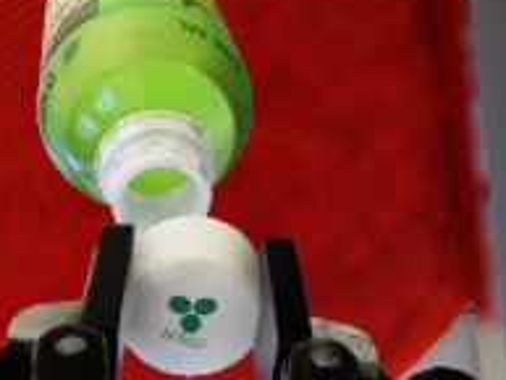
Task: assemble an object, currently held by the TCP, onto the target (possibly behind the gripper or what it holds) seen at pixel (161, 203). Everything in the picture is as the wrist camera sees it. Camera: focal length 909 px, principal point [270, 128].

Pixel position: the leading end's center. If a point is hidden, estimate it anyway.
[192, 272]

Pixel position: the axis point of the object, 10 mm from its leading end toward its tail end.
[191, 299]

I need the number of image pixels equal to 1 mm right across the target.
4.0

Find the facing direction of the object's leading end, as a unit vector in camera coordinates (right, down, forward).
[-0.07, -0.42, 0.91]

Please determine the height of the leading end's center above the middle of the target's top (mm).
33.7 mm

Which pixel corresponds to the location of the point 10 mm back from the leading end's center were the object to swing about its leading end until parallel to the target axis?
[197, 299]

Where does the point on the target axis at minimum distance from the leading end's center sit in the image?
[173, 279]

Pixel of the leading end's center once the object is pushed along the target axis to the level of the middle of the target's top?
[178, 196]

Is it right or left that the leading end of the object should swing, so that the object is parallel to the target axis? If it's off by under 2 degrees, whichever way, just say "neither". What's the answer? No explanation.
Left

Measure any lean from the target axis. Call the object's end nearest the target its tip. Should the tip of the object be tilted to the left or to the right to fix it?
The tip should be tilted to the left.

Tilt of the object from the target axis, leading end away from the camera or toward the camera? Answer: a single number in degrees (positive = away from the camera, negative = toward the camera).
2
